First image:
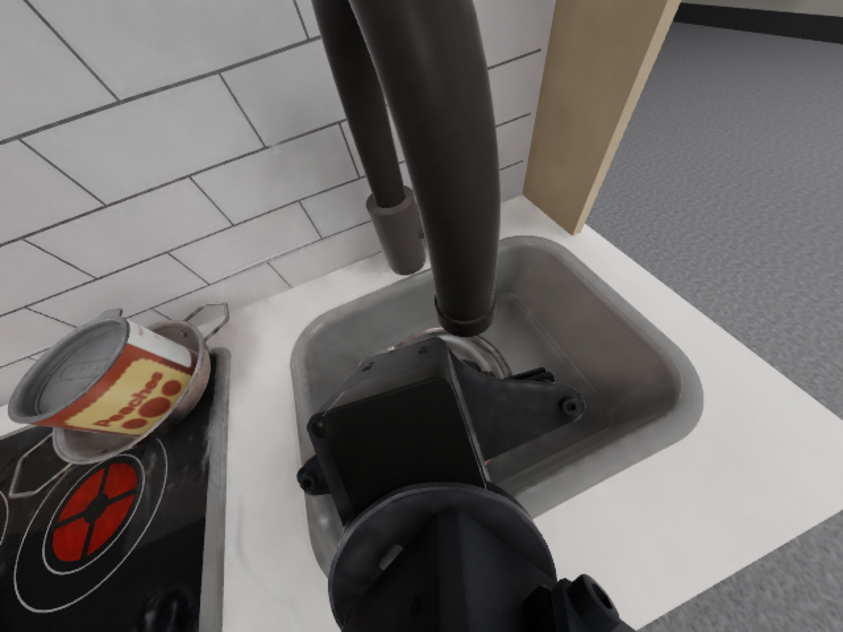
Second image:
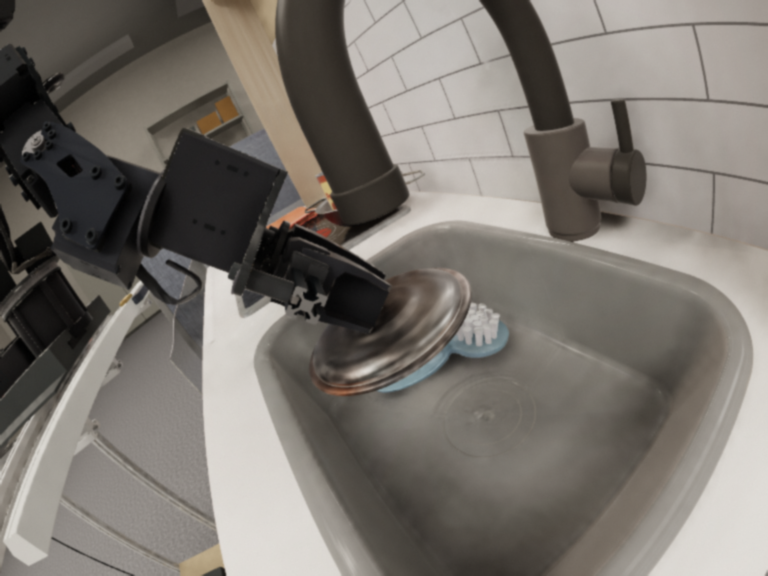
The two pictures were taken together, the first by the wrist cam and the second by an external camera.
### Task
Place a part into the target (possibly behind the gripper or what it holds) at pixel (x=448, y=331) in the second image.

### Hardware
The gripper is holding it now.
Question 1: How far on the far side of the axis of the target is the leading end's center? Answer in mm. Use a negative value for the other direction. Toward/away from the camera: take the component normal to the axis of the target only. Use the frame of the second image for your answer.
18
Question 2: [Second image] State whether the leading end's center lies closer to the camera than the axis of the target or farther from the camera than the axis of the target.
farther
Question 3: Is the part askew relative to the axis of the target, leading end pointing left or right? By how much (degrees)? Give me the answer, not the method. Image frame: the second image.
right, 6°
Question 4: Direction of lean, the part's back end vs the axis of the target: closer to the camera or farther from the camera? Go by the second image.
farther
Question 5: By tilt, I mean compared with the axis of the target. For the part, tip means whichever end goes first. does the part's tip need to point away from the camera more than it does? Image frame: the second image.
yes
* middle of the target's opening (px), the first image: [464, 356]
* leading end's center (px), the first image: [440, 393]
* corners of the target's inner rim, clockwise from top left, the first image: [298, 331], [533, 231], [711, 394], [337, 589]
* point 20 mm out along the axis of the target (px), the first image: [463, 344]
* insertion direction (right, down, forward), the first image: [0.16, 0.54, 0.83]
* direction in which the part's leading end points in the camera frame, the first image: [0.25, 0.44, 0.87]
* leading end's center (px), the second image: [385, 324]
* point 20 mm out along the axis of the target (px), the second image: [435, 298]
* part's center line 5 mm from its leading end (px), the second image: [380, 317]
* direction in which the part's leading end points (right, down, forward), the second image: [0.49, 0.78, 0.38]
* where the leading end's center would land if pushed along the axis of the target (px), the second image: [390, 333]
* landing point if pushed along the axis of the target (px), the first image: [441, 396]
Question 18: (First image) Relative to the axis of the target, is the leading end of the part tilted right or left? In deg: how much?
right, 6°
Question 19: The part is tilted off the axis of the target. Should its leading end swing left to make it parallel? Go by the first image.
yes
